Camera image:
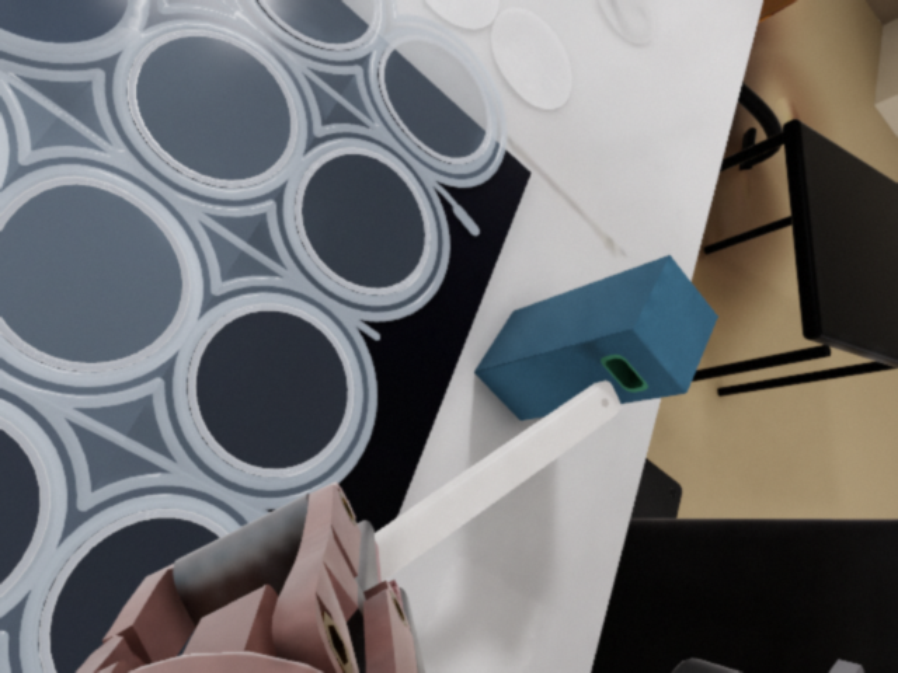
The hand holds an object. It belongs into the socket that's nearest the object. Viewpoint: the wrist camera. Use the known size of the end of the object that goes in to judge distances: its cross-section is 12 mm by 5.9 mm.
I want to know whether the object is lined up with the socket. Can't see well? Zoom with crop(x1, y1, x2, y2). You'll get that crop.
crop(520, 350, 700, 530)
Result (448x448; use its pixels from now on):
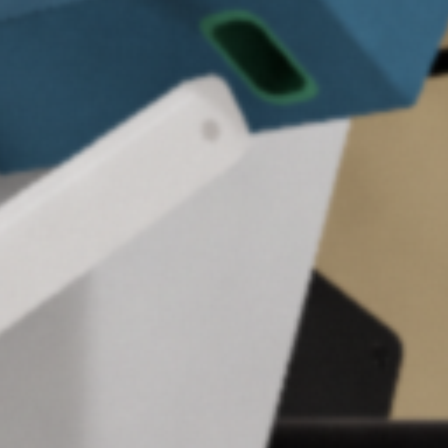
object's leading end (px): [230, 108]
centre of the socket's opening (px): [258, 58]
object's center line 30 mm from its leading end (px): [73, 217]
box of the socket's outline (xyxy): [211, 19, 306, 95]
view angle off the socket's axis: 53 deg
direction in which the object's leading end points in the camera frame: [0.76, -0.41, 0.50]
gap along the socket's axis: 9.5 mm
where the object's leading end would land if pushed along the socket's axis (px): [255, 56]
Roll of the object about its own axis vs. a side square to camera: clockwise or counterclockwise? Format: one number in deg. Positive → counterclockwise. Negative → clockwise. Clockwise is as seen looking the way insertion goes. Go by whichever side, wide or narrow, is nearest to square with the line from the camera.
-19
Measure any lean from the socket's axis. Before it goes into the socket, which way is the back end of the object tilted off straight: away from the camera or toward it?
The back end is tilted 8° toward the camera.
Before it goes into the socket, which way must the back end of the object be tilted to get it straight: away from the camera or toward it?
The back end must be tilted 8° away from the camera.
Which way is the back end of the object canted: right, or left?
It's canted left.
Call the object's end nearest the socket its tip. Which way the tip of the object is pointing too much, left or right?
It points too much to the right.
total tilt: 23 deg
